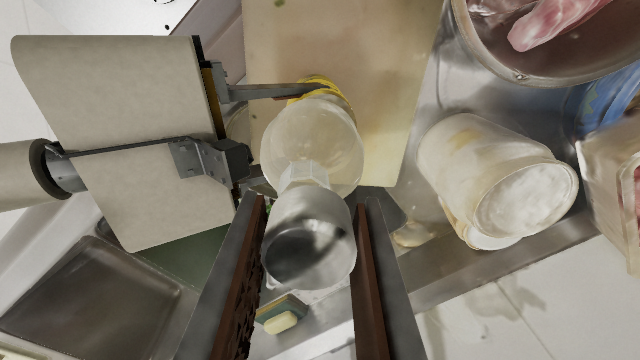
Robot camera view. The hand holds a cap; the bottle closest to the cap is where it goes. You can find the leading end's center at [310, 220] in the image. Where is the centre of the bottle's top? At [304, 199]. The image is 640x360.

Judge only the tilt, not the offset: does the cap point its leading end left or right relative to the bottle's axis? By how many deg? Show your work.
Leading end at [310, 220]
20 mm back along its center line: [308, 262]
If it were straight, that would be at [310, 263]
The difference has a component of 1.4 px left
At about 3.34 px/mm, that's 1.4 / 3.34 = 0.4 mm
Its tail end leans asin(0.4 / 20) = 1° that way, so its leading end points right
Answer: right, 1°

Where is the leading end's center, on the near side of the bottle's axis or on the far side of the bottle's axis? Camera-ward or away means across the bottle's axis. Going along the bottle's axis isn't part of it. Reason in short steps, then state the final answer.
Leading end at [310, 220], bottle at [304, 199]
Gap along the axis ≈ 18.0 mm
Pushed straight on, it lands at [310, 193]
Its miss has a component of 6.4 px to the near side
Scale that way ≈ 1.89 px/mm
Offset = 6.4 / 1.89 = 3.4 mm
Answer: near side

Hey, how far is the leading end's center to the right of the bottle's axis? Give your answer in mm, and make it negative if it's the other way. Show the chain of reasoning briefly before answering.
Leading end at [310, 220], bottle at [304, 199]
Gap along the axis ≈ 18.0 mm
Pushed straight on, it lands at [310, 193]
Its miss has a component of 5.7 px right
Scale that way ≈ 2.28 px/mm
Offset = 5.7 / 2.28 = 2.5 mm
Answer: +2.5
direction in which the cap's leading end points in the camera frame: [-0.01, -0.50, 0.87]
